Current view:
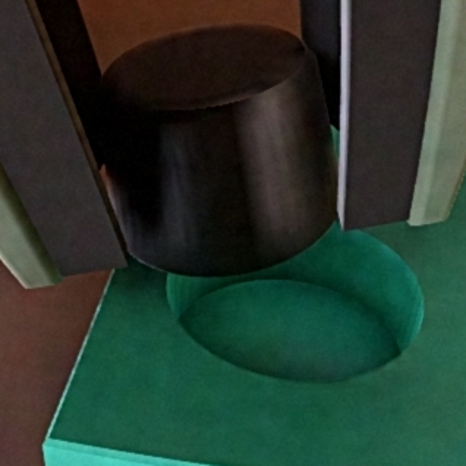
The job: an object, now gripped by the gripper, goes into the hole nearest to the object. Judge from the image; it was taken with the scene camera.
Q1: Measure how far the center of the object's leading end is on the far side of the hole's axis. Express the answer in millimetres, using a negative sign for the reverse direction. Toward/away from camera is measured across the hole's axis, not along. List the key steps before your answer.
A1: Leading end at x=227, y=204, hole at x=296, y=286
Gap along the axis ≈ 7.1 mm
Pushed straight in, it lands at x=224, y=250
Its miss has a component of 28.8 px further from the camera
Scale that way ≈ 4.87 px/mm
Offset = 28.8 / 4.87 = 5.9 mm
Answer: 5.9
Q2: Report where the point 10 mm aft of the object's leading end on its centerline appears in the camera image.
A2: x=215, y=134
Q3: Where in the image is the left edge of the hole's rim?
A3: x=168, y=273
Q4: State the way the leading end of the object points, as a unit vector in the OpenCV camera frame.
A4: [0.24, 0.81, 0.53]
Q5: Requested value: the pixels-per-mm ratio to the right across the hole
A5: 8.1
